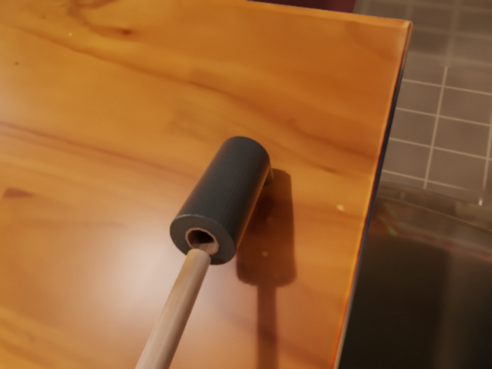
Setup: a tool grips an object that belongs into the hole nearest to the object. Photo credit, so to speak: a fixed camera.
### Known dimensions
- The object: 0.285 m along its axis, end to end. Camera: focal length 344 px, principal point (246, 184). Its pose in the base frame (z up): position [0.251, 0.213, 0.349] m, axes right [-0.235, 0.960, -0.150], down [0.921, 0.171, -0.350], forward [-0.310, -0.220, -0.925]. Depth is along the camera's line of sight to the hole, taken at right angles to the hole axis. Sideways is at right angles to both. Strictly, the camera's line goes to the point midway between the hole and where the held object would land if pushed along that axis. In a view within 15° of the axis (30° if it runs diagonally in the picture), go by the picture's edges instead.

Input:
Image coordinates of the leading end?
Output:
(200, 255)

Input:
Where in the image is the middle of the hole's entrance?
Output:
(201, 241)

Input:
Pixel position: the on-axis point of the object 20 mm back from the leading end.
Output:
(178, 306)

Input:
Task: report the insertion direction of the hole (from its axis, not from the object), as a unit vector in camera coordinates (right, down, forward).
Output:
[0.28, -0.61, 0.74]

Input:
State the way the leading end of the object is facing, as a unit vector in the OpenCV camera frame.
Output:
[0.26, -0.66, 0.71]

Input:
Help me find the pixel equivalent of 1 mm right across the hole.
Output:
2.7

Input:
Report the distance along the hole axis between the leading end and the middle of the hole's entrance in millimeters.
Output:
4.8 mm

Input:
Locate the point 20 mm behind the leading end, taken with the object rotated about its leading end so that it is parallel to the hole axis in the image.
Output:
(176, 304)

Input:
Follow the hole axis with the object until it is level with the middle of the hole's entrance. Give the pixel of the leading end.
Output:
(205, 245)

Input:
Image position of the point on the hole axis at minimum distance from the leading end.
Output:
(196, 251)

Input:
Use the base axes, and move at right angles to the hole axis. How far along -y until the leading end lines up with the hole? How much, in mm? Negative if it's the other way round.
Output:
+1.1

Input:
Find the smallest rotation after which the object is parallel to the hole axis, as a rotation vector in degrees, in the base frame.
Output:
[1, -3, -1]

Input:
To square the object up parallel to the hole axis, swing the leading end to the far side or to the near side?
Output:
Far side

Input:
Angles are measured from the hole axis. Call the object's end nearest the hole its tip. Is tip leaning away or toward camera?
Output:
toward

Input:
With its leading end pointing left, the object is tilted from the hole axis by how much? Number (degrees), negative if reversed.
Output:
+3

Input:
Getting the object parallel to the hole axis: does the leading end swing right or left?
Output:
Right

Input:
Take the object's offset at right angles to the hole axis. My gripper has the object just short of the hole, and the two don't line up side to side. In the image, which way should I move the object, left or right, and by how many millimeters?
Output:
Left, 1.7 mm

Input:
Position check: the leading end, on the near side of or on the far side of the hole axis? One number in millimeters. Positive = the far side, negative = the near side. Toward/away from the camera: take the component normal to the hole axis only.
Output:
+1.2

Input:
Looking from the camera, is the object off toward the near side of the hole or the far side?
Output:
Far side

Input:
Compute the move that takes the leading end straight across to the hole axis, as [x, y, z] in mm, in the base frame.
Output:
[-0.9, -1.1, 1.5]
